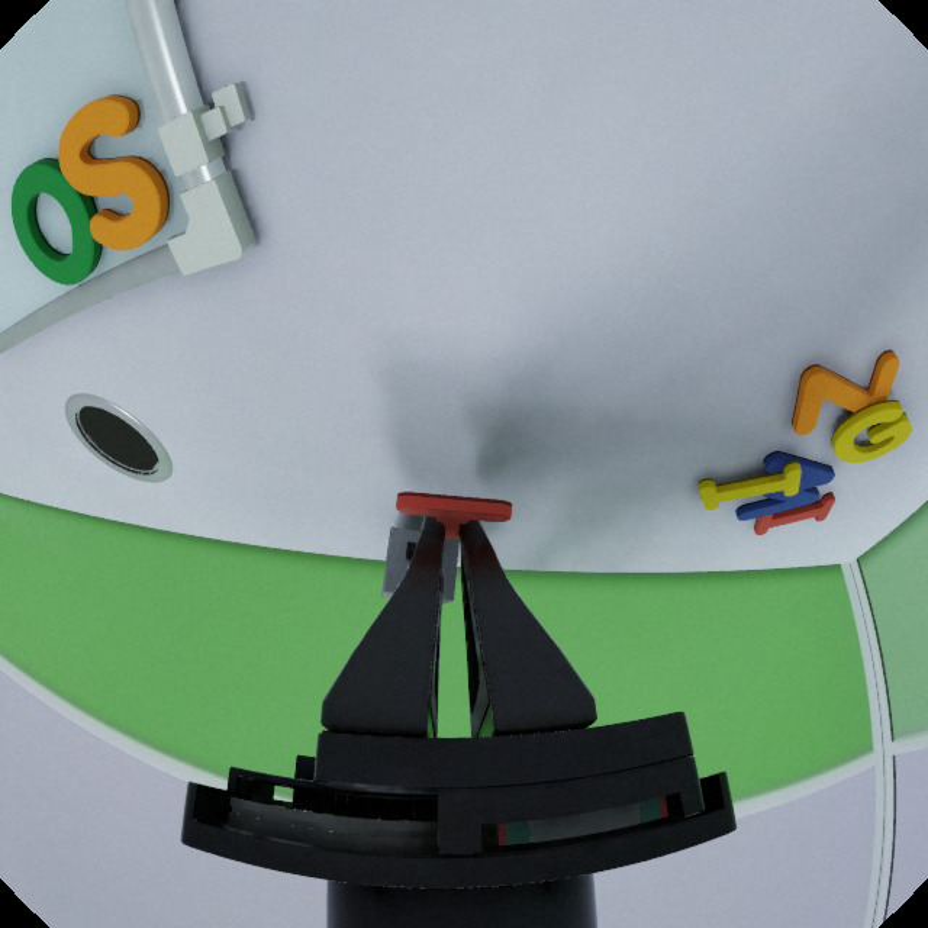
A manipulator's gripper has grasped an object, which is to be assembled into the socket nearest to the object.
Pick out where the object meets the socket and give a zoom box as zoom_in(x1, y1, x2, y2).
zoom_in(350, 480, 500, 630)
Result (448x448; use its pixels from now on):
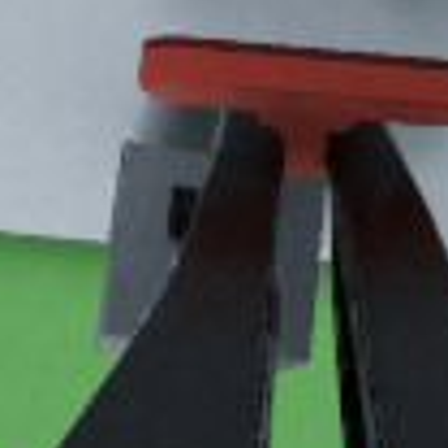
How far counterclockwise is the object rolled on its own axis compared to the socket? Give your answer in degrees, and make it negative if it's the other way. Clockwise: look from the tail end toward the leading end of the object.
1
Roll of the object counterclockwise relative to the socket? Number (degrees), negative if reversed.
1
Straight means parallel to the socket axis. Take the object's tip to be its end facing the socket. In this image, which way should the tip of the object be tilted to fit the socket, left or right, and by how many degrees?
Left, 11 degrees
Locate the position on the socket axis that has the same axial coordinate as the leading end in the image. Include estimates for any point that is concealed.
[237, 191]
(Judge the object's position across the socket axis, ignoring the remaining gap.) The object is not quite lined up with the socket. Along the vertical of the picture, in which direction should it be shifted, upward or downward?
Downward
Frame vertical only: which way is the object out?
Toward the top
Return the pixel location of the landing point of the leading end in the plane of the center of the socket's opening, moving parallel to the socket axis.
[276, 191]
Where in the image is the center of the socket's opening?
[217, 219]
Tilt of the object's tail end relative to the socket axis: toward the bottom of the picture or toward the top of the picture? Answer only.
Down
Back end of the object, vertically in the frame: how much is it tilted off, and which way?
2°, down
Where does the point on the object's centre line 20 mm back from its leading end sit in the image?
[304, 127]
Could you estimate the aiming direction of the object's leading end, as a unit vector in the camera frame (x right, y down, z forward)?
[-0.03, 0.34, 0.94]
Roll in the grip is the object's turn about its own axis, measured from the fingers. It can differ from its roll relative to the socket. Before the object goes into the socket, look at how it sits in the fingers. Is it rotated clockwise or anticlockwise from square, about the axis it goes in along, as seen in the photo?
It's rotated clockwise from square.
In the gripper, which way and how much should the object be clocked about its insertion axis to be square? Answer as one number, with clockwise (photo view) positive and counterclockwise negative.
-5°
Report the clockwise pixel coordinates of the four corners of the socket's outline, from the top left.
[172, 184], [267, 198], [261, 253], [165, 240]
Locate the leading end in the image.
[303, 161]
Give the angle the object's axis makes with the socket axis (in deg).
11
